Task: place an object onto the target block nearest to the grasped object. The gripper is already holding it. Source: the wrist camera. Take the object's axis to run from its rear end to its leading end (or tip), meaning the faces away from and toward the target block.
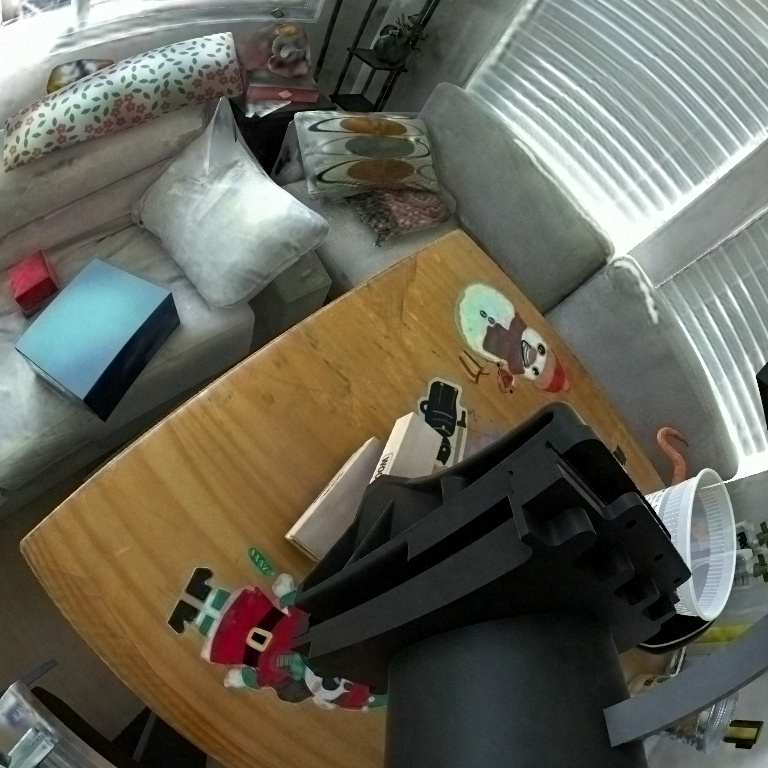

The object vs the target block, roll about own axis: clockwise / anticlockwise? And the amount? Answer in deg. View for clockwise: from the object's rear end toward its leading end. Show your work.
Across its leading end, its midline runs from [373, 473] to [407, 498]
Matched to the target block, that would run from [374, 470] to [405, 501]
So it's rolled about 10° anticlockwise
Answer: 10 degrees anticlockwise

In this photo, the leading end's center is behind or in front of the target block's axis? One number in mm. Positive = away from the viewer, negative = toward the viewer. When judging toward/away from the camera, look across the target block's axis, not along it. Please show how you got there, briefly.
Leading end at [390, 486], target block at [352, 497]
Gap along the axis ≈ 20.8 mm
Pushed straight on, it lands at [376, 490]
Its miss has a component of 25.6 px away from the viewer
Scale that way ≈ 1.67 px/mm
Offset = 25.6 / 1.67 = 15.3 mm
Answer: +15.3

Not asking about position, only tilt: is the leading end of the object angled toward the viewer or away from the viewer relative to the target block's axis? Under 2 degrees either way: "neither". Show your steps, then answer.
Leading end at [390, 486]
10 mm back along its center line: [402, 482]
If it were straight, that would be at [398, 483]
The difference has a component of 4.9 px away from the viewer
At about 1.81 px/mm, that's 4.9 / 1.81 = 2.7 mm
Its rear end leans asin(2.7 / 10) = 16° that way, so its leading end points toward the viewer
Answer: Toward

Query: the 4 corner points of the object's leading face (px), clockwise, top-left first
[396, 419], [426, 443], [383, 561], [344, 538]

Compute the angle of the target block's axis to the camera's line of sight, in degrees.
18

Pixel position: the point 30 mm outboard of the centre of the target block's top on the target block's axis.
[370, 492]

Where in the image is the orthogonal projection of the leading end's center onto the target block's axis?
[364, 494]

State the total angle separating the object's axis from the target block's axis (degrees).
16
